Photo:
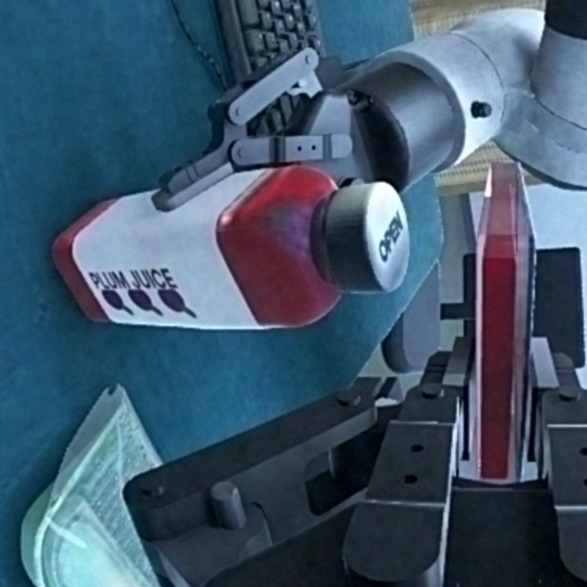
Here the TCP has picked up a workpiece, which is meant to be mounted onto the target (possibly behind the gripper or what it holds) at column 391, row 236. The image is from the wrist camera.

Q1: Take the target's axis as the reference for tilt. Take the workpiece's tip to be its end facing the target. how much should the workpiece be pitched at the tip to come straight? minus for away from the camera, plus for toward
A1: -10°

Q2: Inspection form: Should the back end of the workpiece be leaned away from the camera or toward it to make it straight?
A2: The back end should be leaned 10° toward the camera.

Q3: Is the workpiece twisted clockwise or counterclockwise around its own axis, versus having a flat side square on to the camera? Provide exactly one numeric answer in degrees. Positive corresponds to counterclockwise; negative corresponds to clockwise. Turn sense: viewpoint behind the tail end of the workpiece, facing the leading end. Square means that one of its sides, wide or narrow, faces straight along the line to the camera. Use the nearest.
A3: +23

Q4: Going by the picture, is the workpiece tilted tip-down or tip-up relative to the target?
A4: tip-up
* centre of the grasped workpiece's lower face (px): (485, 299)
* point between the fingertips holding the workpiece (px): (499, 375)
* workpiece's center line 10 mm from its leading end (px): (511, 300)
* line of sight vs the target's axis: 68°
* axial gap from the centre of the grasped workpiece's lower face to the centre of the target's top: 34.9 mm
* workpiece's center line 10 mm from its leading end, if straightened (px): (511, 298)
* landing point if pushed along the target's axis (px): (398, 302)
